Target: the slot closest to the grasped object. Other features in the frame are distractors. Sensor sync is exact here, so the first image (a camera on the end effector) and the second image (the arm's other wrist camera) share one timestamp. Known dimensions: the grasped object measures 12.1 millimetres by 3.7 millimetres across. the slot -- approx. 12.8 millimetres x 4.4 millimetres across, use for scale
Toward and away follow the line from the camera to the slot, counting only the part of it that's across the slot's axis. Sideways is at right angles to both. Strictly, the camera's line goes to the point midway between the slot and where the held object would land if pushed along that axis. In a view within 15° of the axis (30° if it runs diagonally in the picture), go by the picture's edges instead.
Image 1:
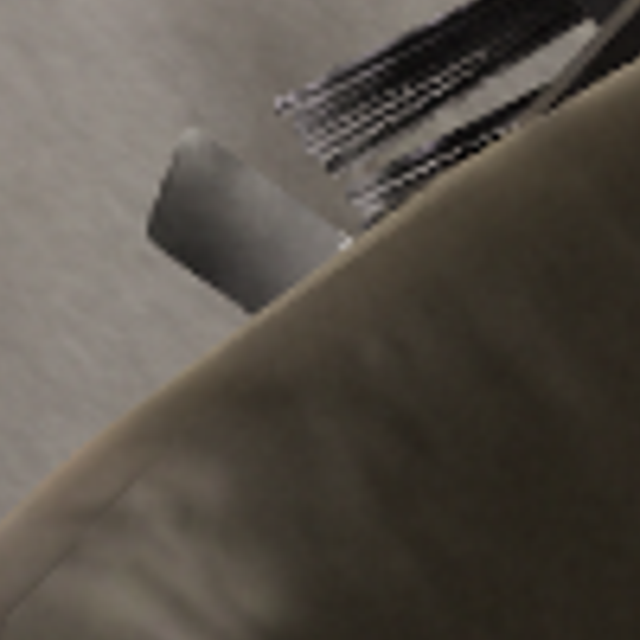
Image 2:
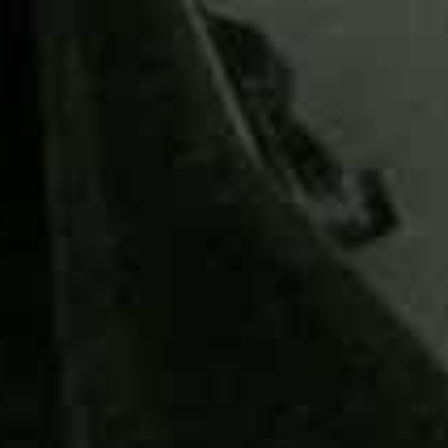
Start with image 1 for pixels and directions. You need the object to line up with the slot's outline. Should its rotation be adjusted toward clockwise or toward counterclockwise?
It should be adjusted toward counterclockwise.

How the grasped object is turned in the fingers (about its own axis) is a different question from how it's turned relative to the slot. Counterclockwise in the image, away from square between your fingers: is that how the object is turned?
No

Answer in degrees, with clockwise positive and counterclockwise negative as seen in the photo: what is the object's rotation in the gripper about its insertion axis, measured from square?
+16.8°
